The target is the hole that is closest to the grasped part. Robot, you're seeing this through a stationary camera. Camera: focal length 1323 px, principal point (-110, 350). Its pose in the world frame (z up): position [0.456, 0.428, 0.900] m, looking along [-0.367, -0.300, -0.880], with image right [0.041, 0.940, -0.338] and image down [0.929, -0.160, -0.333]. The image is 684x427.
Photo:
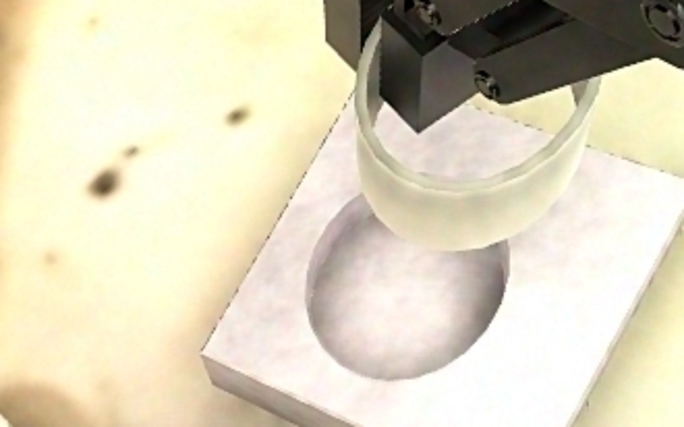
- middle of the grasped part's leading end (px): (470, 136)
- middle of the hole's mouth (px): (405, 274)
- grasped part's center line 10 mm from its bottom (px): (473, 99)
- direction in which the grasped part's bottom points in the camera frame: [0.34, 0.34, 0.88]
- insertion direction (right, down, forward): [0.34, 0.33, 0.88]
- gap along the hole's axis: 32.0 mm
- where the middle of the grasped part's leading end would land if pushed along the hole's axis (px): (460, 234)
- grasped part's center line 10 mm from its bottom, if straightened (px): (473, 99)

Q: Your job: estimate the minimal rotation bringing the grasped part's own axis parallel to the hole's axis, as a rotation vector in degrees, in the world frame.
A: [0, 0, 0]

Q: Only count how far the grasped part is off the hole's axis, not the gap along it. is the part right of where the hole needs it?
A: yes

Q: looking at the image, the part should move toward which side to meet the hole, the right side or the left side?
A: the left side

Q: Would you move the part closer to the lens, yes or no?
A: Yes

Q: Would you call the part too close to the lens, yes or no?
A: No

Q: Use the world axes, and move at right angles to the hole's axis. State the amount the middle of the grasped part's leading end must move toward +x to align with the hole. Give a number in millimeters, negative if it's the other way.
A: 5.2
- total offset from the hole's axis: 10.5 mm
